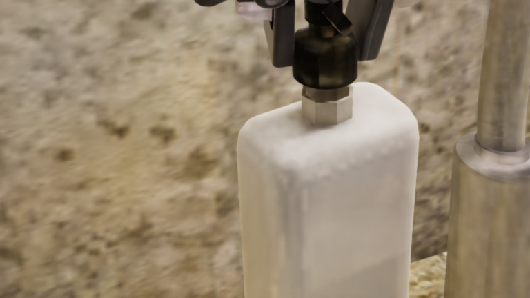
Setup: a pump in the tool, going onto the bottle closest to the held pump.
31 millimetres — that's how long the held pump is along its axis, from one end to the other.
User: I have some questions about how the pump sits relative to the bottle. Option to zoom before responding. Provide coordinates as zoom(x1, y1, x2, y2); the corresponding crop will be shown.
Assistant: zoom(240, 0, 390, 150)
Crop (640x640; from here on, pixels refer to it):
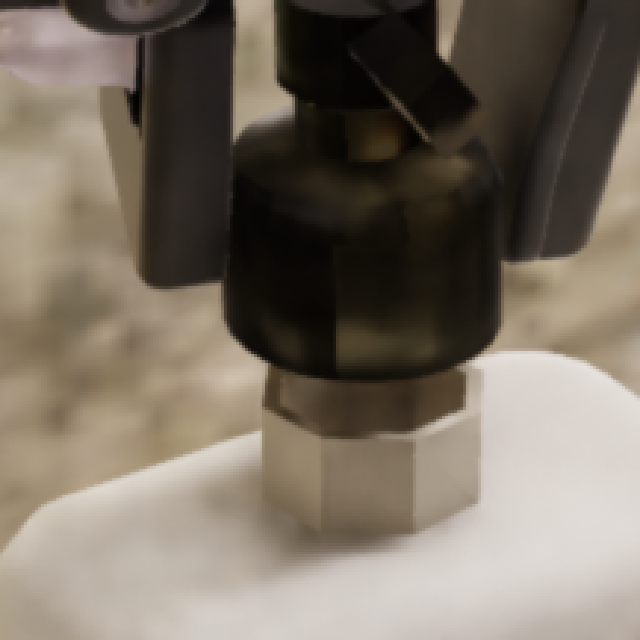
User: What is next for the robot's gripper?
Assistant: Shift the pump 1.0 mm to the right and 1.6 mm nearer to the camera. Then push it straight on.
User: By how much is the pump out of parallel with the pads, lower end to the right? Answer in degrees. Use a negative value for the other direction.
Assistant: 0
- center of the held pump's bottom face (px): (362, 318)
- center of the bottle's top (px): (373, 388)
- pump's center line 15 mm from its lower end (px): (360, 154)
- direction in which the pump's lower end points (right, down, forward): [0.04, 0.87, 0.48]
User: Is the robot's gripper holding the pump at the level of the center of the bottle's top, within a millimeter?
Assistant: no
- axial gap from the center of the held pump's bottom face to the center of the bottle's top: 5.8 mm
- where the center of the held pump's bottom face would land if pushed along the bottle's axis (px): (362, 380)
